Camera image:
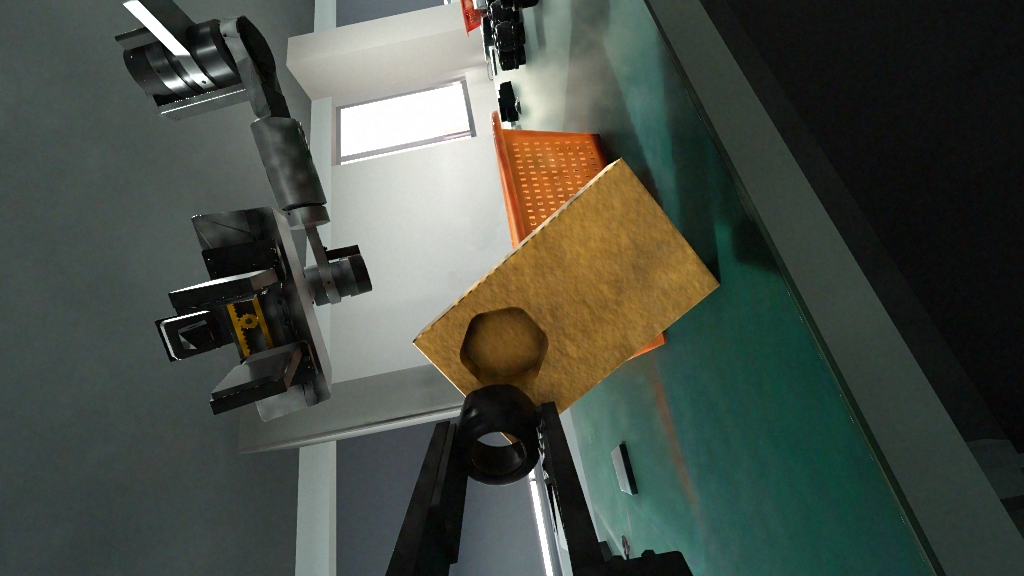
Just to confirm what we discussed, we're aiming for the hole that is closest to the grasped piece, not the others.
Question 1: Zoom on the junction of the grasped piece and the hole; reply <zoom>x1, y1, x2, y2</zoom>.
<zoom>350, 226, 700, 576</zoom>
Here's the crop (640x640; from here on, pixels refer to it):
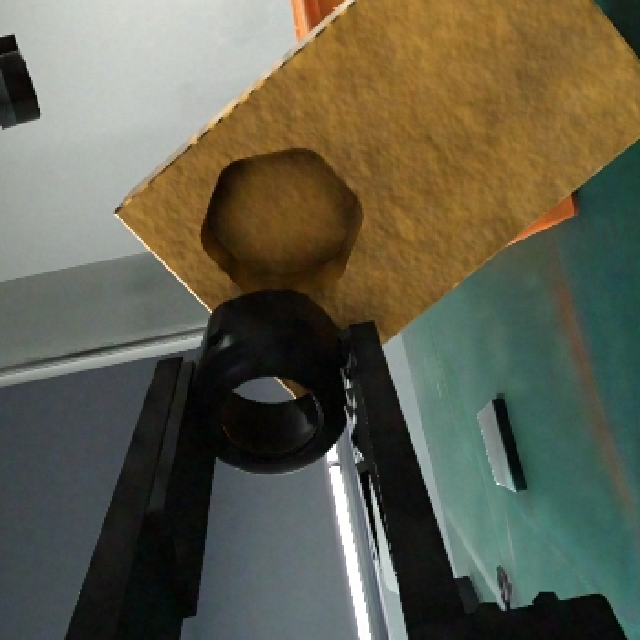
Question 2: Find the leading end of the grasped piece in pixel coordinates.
[271, 350]
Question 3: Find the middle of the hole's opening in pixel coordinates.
[282, 225]
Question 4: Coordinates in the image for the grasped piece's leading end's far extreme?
[271, 409]
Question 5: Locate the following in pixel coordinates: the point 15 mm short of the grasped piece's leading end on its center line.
[270, 387]
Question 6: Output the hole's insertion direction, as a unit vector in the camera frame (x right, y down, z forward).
[-0.02, -0.18, 0.98]
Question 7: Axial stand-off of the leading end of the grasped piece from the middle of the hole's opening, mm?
10.6 mm
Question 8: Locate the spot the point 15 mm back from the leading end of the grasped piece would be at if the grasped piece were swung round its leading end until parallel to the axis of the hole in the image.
[271, 382]
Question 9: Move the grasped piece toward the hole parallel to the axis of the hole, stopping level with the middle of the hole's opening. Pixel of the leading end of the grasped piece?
[272, 330]
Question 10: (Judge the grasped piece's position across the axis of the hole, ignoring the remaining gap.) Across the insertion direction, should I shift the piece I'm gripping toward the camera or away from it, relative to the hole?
I should shift it toward the camera.
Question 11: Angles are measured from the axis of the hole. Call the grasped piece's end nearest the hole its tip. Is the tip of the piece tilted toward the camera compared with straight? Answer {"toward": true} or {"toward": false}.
{"toward": true}
